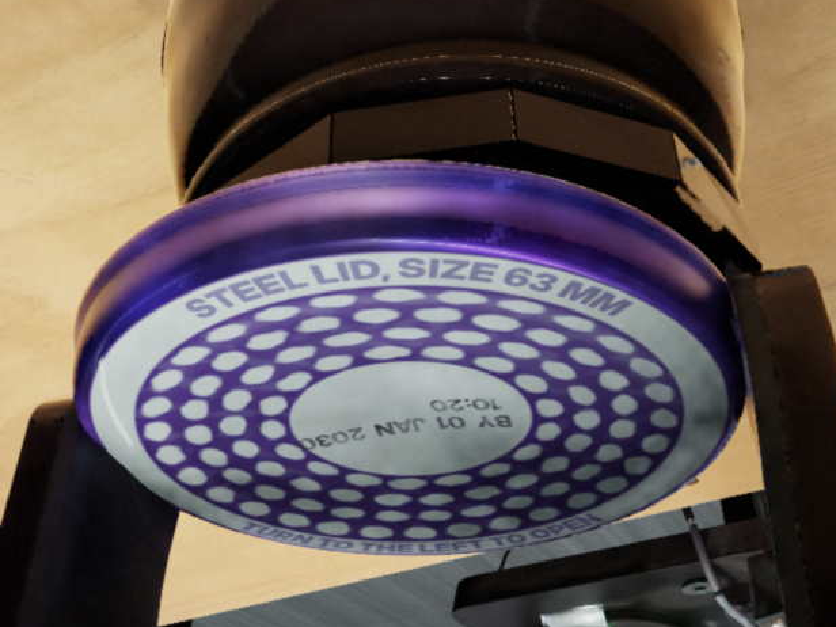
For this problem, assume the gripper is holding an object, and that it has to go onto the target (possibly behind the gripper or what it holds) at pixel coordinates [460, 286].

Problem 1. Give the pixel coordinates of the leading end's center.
[411, 376]
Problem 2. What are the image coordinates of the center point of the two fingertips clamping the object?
[416, 329]
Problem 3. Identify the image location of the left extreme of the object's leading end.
[89, 380]
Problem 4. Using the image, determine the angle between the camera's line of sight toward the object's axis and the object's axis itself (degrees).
59.4°
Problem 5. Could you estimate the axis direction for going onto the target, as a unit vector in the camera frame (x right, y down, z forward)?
[-0.02, -0.82, 0.57]
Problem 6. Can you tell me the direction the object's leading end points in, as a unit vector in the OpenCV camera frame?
[0.00, -0.83, 0.56]
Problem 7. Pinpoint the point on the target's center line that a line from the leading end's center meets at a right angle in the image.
[464, 371]
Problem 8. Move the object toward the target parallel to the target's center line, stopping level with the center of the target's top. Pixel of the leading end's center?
[410, 292]
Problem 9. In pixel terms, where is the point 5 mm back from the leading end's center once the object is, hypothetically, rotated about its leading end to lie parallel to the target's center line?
[412, 418]
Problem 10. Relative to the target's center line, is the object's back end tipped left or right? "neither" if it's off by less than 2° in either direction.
neither
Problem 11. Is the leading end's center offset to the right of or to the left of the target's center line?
Left
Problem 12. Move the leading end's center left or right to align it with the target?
Right
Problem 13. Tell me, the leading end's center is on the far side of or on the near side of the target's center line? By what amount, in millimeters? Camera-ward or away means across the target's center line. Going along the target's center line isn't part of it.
Far side, 1 mm
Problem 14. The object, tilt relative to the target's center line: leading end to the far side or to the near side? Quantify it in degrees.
Near side, 0.6°
